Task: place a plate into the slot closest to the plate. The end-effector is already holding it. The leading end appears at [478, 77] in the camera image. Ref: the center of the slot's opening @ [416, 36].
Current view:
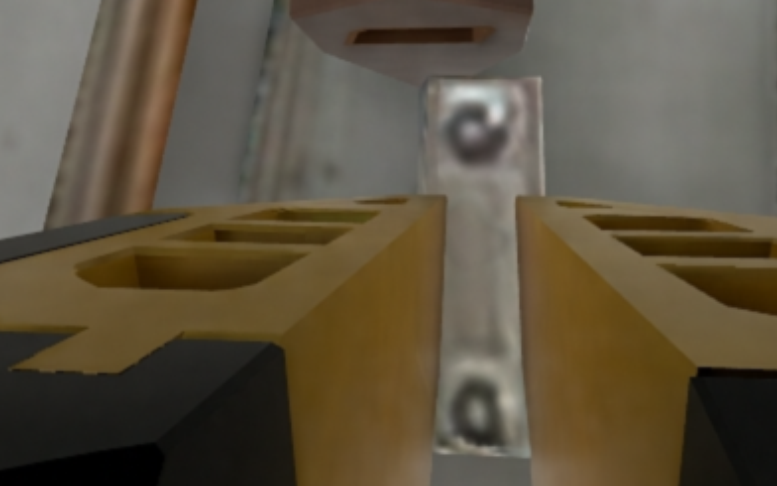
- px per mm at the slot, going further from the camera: 2.0

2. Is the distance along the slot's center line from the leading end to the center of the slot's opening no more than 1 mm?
no
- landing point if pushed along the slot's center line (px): [477, 41]
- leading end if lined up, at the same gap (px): [416, 72]

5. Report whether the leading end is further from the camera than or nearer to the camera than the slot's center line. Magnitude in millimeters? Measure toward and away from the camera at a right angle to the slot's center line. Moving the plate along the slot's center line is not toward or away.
2.7 mm further

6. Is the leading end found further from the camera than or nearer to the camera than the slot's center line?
further

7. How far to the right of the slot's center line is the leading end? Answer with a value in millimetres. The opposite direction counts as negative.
8.3

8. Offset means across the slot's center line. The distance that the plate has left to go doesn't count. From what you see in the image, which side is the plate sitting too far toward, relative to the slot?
The right
